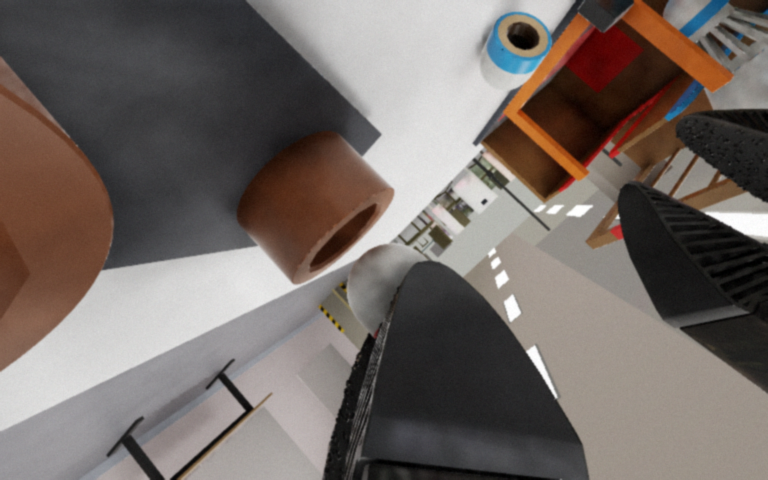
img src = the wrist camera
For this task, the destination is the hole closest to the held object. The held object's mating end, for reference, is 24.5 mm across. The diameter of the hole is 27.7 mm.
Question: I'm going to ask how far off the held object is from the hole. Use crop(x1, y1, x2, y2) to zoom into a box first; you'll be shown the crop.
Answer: crop(260, 140, 420, 300)
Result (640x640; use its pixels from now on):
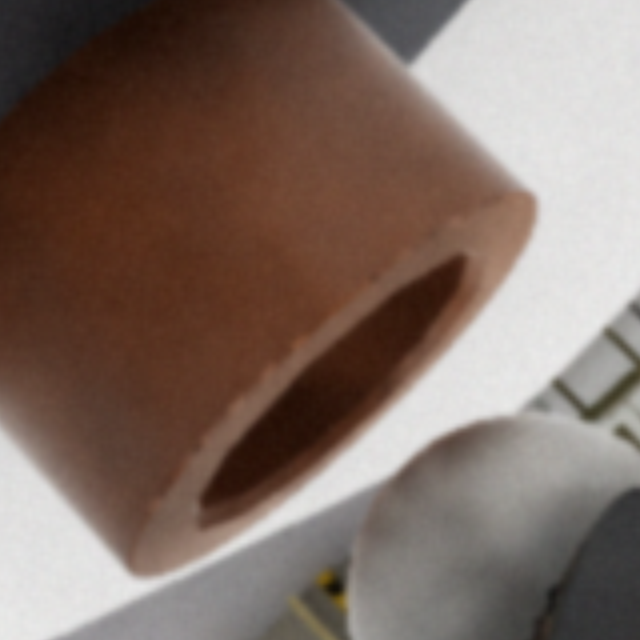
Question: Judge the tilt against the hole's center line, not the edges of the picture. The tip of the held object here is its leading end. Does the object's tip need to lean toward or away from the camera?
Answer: It needs to lean toward the camera.
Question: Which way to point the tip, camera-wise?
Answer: Toward the camera.
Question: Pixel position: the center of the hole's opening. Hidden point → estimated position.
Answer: (346, 392)
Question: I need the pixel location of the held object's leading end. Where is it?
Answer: (406, 470)
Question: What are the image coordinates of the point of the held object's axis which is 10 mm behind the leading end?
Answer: (497, 561)
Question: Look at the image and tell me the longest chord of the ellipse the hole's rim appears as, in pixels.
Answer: 382
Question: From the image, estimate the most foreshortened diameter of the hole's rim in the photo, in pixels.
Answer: 75
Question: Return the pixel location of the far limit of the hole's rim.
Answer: (368, 416)
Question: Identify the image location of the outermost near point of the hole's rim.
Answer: (316, 359)
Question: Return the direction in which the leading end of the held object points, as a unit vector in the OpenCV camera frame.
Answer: [-0.70, -0.67, 0.27]
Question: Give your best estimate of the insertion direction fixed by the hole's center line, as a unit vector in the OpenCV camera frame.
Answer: [-0.69, -0.71, 0.11]
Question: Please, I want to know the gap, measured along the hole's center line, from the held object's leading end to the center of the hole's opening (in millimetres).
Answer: 7.7
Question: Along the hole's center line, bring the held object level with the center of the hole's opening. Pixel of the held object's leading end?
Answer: (338, 399)
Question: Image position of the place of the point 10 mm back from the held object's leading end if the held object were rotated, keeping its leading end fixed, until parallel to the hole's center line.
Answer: (496, 565)
